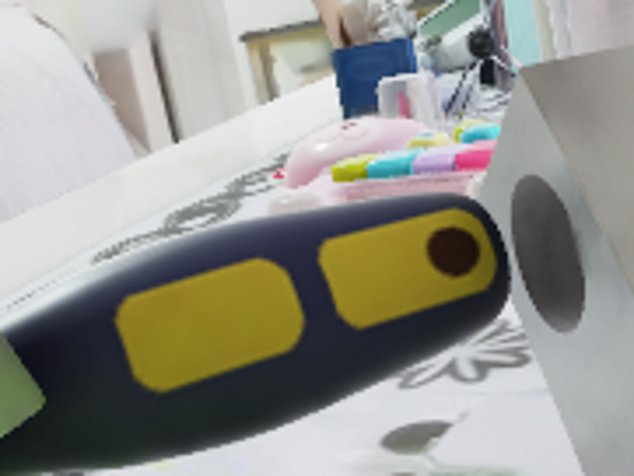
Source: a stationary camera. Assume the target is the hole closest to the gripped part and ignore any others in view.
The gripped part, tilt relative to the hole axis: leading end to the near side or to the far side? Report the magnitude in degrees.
13° to the far side
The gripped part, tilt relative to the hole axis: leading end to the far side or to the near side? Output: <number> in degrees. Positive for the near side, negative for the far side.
-13
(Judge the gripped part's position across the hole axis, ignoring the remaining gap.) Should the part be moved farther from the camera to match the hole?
No
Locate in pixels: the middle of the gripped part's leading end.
x=478, y=255
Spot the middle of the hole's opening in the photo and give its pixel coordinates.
x=545, y=254
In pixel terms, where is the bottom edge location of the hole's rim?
x=565, y=334
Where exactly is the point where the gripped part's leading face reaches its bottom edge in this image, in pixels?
x=496, y=317
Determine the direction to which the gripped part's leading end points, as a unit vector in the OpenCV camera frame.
[0.91, -0.27, 0.32]
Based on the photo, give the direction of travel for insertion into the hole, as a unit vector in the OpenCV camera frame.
[0.96, -0.25, 0.09]
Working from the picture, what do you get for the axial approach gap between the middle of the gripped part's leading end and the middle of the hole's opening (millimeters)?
9.0
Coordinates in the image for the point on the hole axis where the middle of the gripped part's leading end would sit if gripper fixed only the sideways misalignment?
x=492, y=268
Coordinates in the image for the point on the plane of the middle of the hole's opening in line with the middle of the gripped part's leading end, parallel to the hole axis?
x=530, y=242
